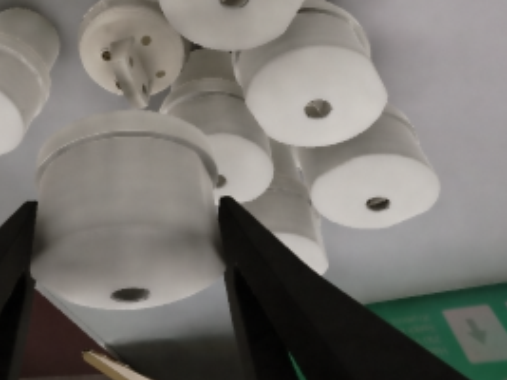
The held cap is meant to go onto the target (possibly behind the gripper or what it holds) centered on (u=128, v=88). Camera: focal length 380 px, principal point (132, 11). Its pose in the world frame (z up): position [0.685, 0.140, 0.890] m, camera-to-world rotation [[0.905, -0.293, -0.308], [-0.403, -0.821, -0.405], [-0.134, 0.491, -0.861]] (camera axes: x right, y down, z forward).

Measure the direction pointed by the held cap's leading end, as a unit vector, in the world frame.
[-0.12, 0.18, -0.98]
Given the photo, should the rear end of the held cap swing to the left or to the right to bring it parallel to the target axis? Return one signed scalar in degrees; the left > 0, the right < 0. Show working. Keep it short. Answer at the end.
Leading end at (126, 166)
30 mm back along its center line: (131, 289)
If it were straight, that would be at (106, 280)
The difference has a component of 26.6 px to the right
At about 4.52 px/mm, that's 26.6 / 4.52 = 5.9 mm
Its rear end leans asin(5.9 / 30) = 11° that way, so its leading end points to the left
Answer: +11
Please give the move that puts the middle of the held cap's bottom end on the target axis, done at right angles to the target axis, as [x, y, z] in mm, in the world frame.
[-3.8, 1.7, 0.0]
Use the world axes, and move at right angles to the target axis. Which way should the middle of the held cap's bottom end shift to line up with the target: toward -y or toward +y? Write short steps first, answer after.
Move to the right ≈ -4.1 mm, along [0.84, -0.54, 0.00]
Move away from the viewer ≈ 0.6 mm, along [-0.54, -0.84, 0.00]
y: -4.1 × -0.54 + 0.6 × -0.84 = 1.7 mm
Answer: +y
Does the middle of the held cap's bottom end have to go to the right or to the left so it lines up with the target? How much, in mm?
left, 4.1 mm
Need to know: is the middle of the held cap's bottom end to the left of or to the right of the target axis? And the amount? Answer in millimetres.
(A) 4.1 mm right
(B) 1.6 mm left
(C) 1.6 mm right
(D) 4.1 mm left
A
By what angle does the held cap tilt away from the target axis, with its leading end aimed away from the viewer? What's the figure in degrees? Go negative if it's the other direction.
-5
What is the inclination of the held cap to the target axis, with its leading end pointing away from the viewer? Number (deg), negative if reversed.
-5
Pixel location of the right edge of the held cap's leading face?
(211, 168)
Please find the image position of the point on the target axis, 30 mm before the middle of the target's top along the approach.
(114, 156)
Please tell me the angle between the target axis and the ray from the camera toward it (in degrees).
42 degrees
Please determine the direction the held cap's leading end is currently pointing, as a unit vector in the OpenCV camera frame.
[-0.05, -0.60, 0.80]
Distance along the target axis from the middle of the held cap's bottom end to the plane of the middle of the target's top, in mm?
33.0 mm
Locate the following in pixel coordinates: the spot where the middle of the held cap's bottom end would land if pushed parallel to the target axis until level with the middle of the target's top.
(139, 89)
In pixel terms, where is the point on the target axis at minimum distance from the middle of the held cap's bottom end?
(112, 164)
